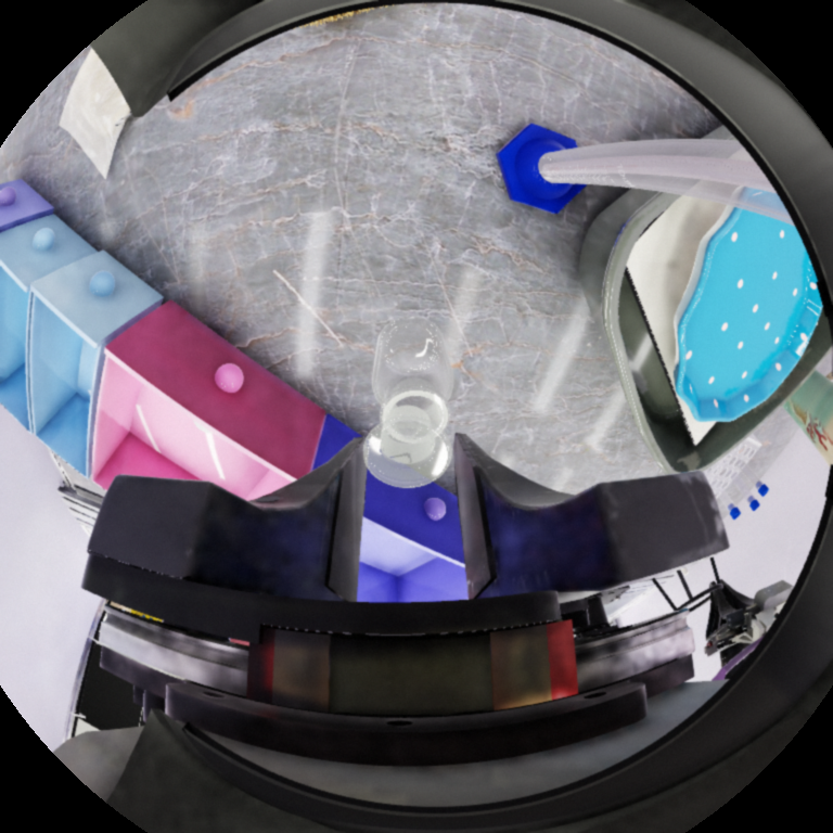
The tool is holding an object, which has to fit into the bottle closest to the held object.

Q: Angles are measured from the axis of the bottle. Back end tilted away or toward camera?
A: toward

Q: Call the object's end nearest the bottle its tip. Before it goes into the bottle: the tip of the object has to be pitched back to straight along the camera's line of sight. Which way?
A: Toward the lens

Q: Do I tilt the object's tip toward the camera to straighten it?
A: Yes.

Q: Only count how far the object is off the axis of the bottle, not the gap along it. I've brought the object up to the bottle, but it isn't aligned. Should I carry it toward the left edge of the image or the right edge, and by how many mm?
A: The right edge, 4.0 mm

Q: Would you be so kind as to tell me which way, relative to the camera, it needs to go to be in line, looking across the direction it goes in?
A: Toward the camera
